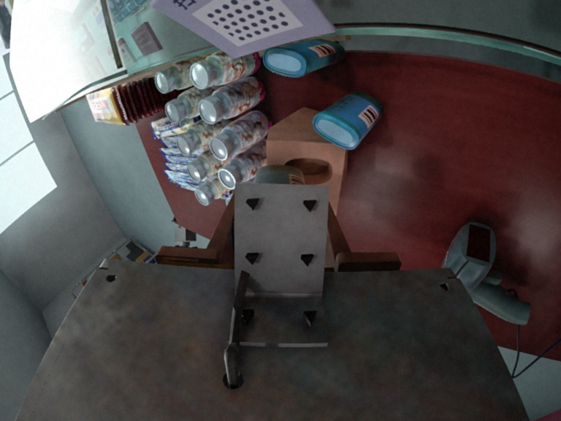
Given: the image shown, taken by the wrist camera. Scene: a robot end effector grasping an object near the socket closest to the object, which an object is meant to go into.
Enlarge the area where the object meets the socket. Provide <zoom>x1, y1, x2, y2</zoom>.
<zoom>190, 100, 370, 280</zoom>
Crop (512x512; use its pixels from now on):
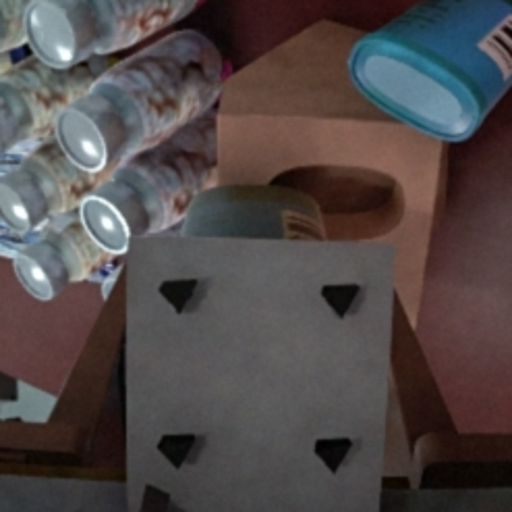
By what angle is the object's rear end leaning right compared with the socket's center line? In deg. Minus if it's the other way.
1
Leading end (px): (253, 219)
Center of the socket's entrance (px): (335, 203)
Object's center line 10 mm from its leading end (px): (253, 230)
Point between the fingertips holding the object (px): (253, 320)
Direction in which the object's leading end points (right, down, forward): [0.00, -0.44, 0.90]
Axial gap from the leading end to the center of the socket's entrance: 7.5 mm
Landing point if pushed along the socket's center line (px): (254, 208)
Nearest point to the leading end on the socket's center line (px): (337, 214)
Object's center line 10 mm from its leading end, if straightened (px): (252, 234)
